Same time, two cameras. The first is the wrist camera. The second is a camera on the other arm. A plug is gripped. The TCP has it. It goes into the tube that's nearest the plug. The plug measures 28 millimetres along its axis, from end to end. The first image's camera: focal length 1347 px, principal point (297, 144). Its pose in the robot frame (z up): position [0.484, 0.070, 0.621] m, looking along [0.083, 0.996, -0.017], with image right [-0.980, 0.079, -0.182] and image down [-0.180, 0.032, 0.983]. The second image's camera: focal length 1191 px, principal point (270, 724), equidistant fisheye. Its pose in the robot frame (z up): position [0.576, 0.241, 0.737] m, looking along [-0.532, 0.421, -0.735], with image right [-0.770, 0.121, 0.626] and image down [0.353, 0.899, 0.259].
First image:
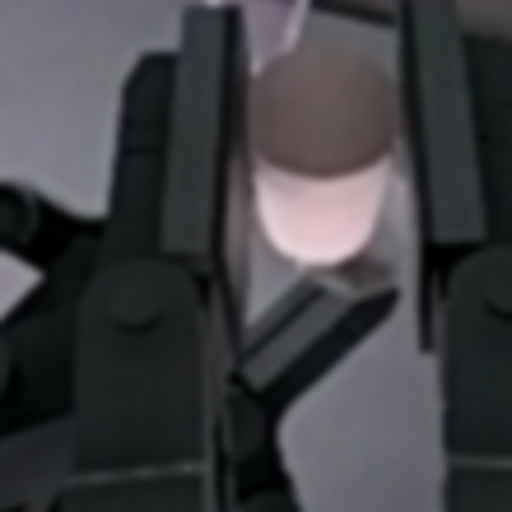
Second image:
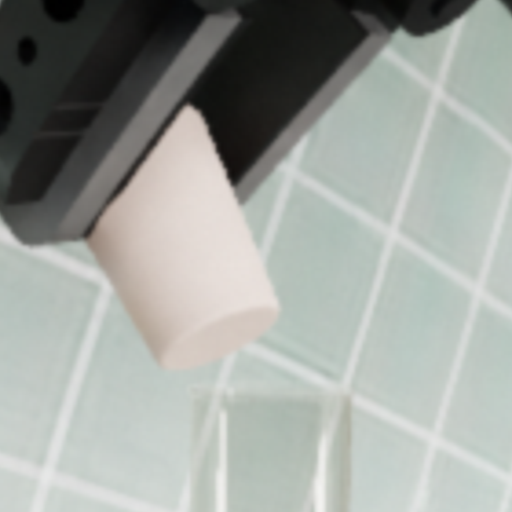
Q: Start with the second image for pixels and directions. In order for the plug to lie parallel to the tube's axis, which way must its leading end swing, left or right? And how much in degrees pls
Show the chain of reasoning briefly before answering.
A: Leading end at (220, 339)
20 mm back along its center line: (150, 198)
If it were straight, that would be at (222, 168)
The difference has a component of 74.6 px left
At about 8.67 px/mm, that's 74.6 / 8.67 = 8.6 mm
Its tail end leans asin(8.6 / 20) = 25° that way, so its leading end points right
Final answer: 25 deg left

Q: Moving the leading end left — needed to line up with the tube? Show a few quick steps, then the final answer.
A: Leading end at (220, 339), tube at (271, 386)
Gap along the axis ≈ 5.5 mm
Pushed straight in, it lands at (220, 387)
Its miss has a component of 50.9 px left
Scale that way ≈ 8.65 px/mm
Offset = 50.9 / 8.65 = 5.9 mm
Final answer: No

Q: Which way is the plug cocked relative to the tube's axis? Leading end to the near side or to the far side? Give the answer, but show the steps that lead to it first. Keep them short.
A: If it were straight, the plug would be seen about 89° from end-on
It's seen about 107° from end-on
Its tail end leans 107 - 89 = 18° to the far side, so its leading end points to the near side
Final answer: Near side

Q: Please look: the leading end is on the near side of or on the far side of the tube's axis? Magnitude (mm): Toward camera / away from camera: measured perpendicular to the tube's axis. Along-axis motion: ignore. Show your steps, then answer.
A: Leading end at (220, 339), tube at (271, 386)
Gap along the axis ≈ 5.5 mm
Pushed straight in, it lands at (220, 387)
Its miss has a component of 1.4 px to the near side
Scale that way ≈ 0.44 px/mm
Offset = 1.4 / 0.44 = 3.2 mm
Final answer: 3.2 mm to the near side

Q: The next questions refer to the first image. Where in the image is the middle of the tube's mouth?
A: (358, 228)

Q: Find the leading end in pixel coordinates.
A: (318, 214)

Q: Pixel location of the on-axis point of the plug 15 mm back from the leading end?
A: (320, 159)

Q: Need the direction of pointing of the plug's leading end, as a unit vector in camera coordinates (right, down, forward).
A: [0.00, 0.51, 0.86]

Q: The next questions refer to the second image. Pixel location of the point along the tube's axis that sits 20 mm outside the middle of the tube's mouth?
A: (273, 217)

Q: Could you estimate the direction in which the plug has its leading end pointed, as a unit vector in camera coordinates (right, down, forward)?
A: [0.42, 0.91, 0.02]

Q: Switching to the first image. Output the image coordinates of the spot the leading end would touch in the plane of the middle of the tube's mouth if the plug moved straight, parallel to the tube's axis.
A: (314, 211)

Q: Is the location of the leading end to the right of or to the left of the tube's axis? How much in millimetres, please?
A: 6.2 mm left

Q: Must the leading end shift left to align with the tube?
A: No
